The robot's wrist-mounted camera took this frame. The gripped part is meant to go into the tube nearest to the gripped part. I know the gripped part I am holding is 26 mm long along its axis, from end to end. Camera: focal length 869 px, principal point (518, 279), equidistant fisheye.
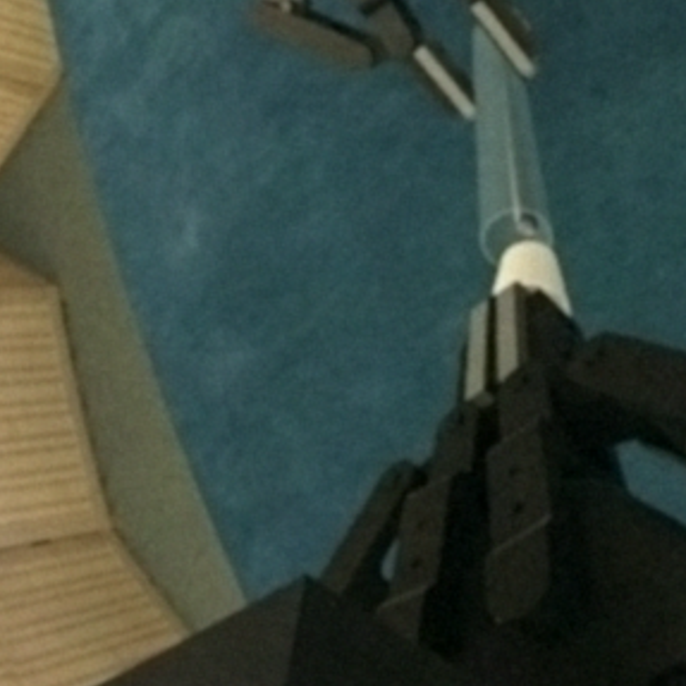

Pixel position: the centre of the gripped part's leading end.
(529, 264)
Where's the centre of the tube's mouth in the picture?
(517, 240)
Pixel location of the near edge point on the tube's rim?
(513, 212)
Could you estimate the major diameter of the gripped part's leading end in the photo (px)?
55 px
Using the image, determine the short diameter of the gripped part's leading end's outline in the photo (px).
46 px
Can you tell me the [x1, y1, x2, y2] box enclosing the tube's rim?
[485, 212, 548, 267]
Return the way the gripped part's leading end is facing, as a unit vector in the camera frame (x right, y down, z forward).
[0.01, -0.54, 0.84]
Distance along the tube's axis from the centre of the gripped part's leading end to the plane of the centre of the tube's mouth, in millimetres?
12.6 mm
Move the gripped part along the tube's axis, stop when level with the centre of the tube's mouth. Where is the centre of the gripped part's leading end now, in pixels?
(526, 241)
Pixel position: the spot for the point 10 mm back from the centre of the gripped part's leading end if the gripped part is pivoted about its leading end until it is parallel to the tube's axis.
(532, 283)
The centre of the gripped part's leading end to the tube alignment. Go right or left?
Left
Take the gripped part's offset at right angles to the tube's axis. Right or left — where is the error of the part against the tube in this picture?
Right
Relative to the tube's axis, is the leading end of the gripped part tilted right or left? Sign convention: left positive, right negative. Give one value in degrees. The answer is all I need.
-4
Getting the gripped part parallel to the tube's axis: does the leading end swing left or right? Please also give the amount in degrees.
Left, 4 degrees
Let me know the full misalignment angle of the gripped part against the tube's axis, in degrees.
4 degrees
